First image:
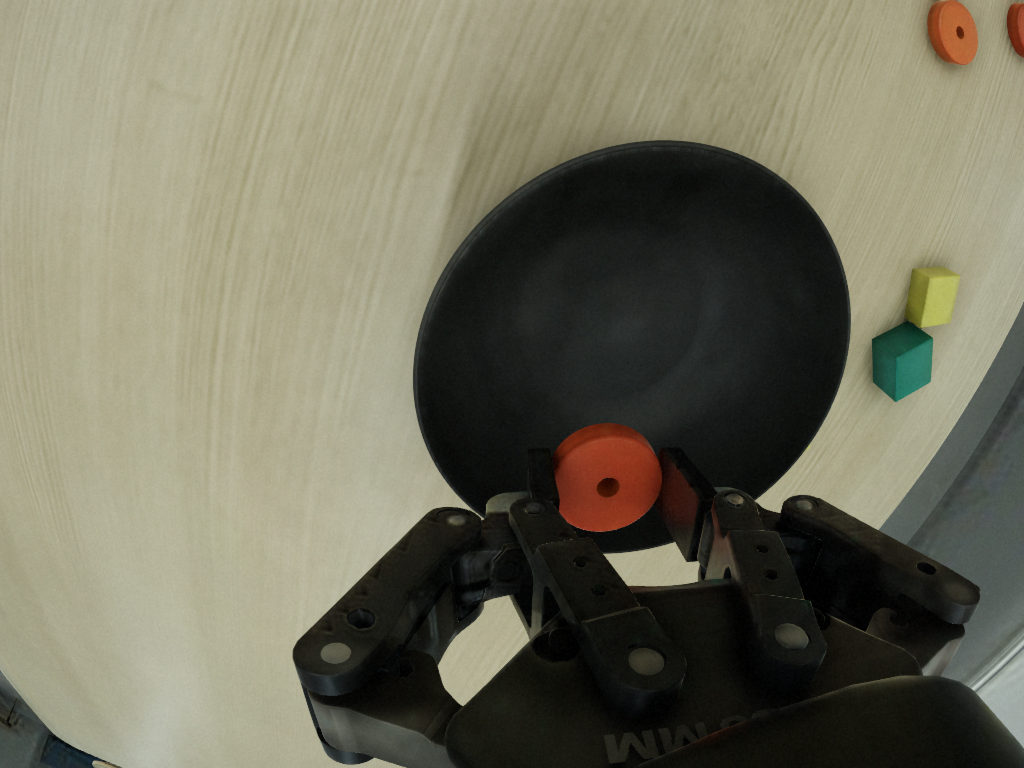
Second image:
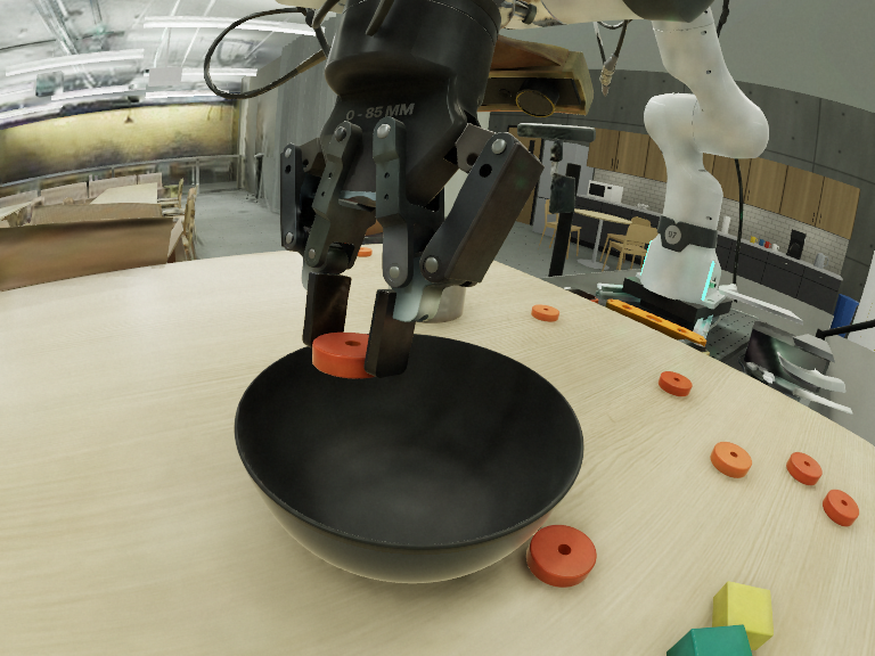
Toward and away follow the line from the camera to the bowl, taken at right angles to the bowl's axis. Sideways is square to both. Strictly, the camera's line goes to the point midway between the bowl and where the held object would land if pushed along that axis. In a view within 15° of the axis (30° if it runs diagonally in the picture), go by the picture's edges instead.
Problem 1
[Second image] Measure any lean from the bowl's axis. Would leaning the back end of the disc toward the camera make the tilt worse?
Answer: No

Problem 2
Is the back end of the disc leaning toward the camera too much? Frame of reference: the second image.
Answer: No

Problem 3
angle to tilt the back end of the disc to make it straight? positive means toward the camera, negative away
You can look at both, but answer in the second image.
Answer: +8°

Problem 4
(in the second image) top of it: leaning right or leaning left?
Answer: right

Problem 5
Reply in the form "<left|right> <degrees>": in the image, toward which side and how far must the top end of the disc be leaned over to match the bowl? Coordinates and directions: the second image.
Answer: left 2

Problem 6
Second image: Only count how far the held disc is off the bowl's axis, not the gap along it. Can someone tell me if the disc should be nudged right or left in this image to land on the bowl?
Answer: It should be nudged right.

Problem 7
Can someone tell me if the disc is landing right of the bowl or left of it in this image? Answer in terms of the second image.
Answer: It's landing left of it.
